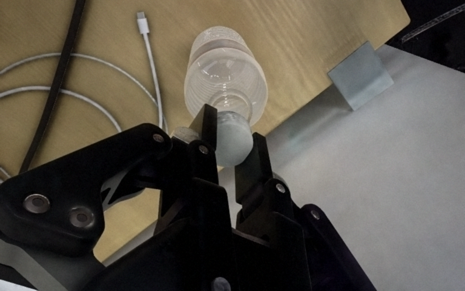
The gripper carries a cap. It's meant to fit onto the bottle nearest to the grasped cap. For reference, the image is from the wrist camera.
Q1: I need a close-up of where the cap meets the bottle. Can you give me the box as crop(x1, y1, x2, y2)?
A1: crop(160, 70, 270, 180)
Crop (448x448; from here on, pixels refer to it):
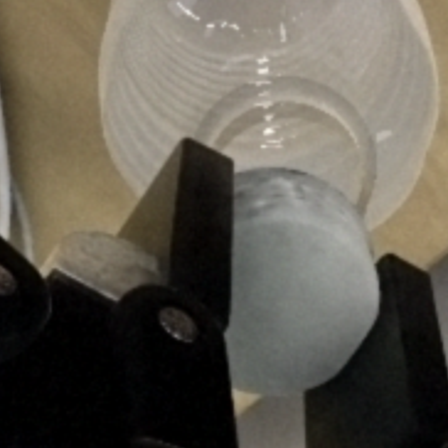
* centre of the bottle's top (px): (284, 177)
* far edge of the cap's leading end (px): (282, 360)
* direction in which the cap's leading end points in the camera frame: [-0.13, -0.45, 0.89]
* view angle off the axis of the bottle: 23°
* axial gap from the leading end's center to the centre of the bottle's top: 34.9 mm
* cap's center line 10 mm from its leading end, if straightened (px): (271, 303)
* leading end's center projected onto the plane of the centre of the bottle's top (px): (254, 170)

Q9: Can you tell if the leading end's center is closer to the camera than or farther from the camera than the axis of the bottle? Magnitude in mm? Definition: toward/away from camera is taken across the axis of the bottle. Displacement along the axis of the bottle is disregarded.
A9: closer, 2.0 mm
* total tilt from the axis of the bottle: 3°
